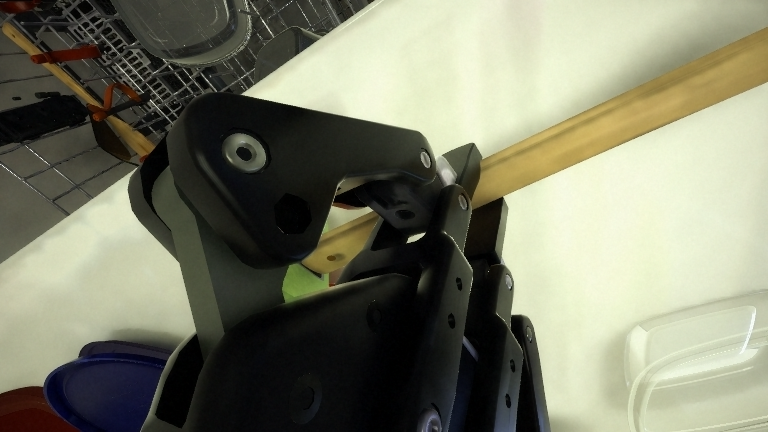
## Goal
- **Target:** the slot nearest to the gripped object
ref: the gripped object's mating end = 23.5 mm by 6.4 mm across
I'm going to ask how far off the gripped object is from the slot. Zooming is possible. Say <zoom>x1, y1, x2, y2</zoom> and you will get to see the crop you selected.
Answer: <zoom>240, 160, 390, 310</zoom>
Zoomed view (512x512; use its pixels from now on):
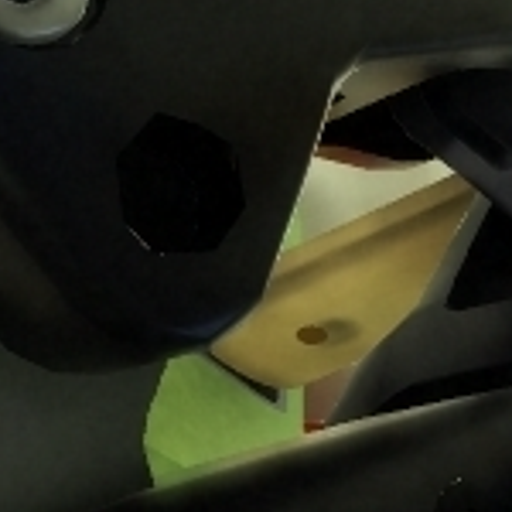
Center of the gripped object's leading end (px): [231, 349]
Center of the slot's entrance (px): [228, 350]
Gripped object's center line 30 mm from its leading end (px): [389, 278]
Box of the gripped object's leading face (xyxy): [181, 305, 277, 391]
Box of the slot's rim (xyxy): [171, 289, 278, 407]
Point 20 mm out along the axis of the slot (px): [331, 299]
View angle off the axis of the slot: 59°
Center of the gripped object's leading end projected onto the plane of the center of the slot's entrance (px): [209, 361]
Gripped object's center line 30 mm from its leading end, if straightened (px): [395, 268]
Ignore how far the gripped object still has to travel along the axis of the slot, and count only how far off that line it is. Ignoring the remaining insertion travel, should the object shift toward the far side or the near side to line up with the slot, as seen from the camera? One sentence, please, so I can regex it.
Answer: It should shift toward the far side.
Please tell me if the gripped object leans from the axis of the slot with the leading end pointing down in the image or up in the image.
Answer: Up
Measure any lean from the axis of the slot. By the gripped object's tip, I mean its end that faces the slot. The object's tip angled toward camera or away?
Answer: away
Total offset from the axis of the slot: 6.3 mm
